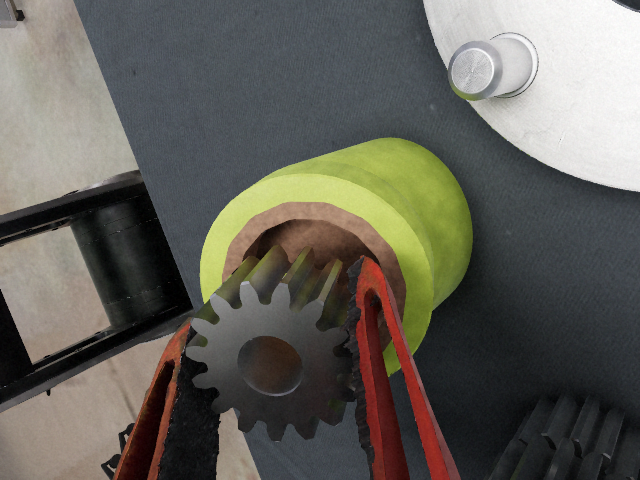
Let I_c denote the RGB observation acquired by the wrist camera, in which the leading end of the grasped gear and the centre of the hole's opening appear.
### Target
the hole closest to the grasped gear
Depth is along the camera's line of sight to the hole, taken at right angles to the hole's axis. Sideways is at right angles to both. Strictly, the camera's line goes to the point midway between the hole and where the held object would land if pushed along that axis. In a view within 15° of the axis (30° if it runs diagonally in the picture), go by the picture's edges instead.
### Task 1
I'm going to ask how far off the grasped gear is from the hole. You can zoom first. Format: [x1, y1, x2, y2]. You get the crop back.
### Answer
[90, 130, 430, 470]
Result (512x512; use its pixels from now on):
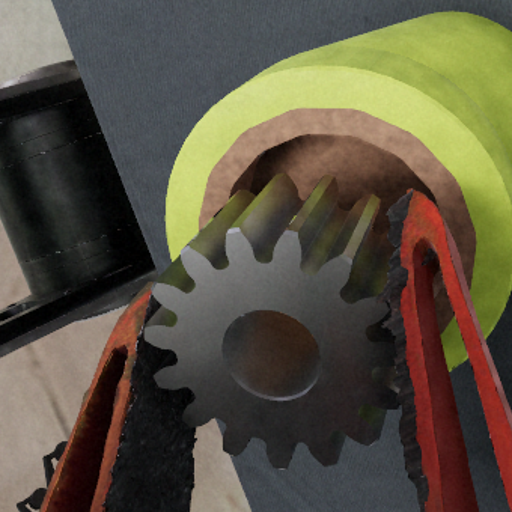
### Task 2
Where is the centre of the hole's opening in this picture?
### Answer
(332,244)
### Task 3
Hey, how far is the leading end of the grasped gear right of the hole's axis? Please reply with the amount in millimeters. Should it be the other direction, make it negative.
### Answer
-0.1
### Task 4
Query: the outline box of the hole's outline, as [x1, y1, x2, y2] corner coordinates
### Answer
[222, 134, 447, 344]
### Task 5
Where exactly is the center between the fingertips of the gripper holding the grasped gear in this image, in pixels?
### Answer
(293,279)
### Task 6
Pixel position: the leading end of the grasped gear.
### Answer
(311,281)
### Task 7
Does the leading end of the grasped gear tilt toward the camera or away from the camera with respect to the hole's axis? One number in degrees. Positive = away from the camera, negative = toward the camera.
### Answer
0
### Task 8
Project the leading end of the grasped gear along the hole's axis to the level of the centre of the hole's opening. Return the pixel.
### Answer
(320,264)
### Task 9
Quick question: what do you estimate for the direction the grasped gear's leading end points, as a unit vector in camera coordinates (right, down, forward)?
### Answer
[0.20, -0.32, 0.93]
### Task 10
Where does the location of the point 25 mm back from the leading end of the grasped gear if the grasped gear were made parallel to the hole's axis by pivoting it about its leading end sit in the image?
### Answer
(270,355)
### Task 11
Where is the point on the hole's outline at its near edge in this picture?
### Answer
(385,148)
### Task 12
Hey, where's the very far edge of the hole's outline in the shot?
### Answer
(285,329)
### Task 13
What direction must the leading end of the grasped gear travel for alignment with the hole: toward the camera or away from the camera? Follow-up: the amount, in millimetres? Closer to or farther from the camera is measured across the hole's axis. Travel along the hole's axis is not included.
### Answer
toward, 5.1 mm
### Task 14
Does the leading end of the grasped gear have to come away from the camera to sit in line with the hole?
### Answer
no
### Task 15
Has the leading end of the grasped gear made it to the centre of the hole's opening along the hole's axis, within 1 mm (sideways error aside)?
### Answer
no
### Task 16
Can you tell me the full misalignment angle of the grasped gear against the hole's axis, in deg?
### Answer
0°
